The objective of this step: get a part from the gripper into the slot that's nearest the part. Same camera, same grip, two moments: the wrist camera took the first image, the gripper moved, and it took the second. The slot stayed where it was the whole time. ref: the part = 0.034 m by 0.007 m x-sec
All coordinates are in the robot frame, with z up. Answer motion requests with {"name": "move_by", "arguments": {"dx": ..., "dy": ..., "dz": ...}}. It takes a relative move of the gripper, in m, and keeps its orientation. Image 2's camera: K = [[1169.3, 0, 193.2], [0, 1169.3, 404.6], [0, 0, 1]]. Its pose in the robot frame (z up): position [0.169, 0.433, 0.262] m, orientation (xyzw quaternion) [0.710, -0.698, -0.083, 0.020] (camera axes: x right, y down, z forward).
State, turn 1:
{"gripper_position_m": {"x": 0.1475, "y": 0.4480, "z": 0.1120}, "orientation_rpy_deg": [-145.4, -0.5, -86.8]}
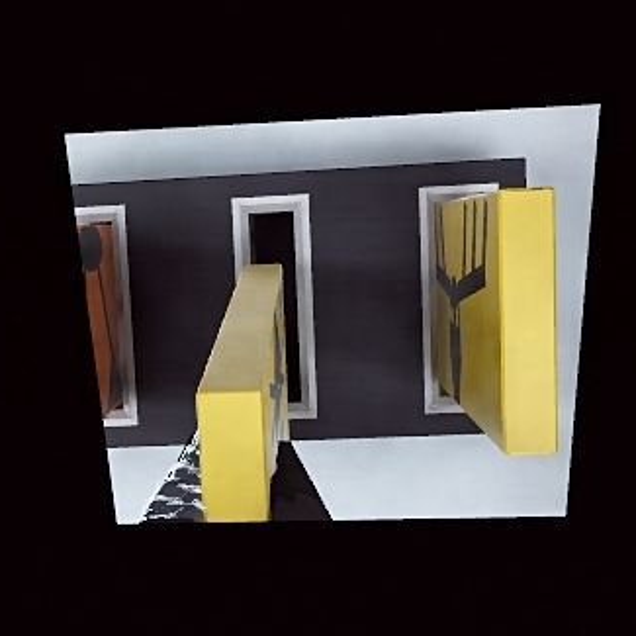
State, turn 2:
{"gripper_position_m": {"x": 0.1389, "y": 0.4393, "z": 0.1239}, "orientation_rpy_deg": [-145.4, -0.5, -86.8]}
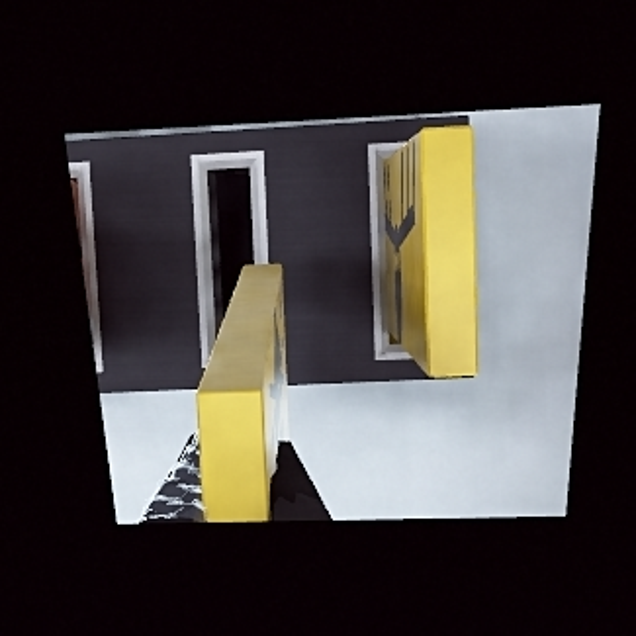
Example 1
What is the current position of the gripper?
{"x": 0.1389, "y": 0.4393, "z": 0.1239}
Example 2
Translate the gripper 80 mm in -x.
{"name": "move_by", "arguments": {"dx": -0.0800, "dy": 0.0000, "dz": 0.0000}}
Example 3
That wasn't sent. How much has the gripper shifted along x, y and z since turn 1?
{"x": -0.0086, "y": -0.0087, "z": 0.0119}
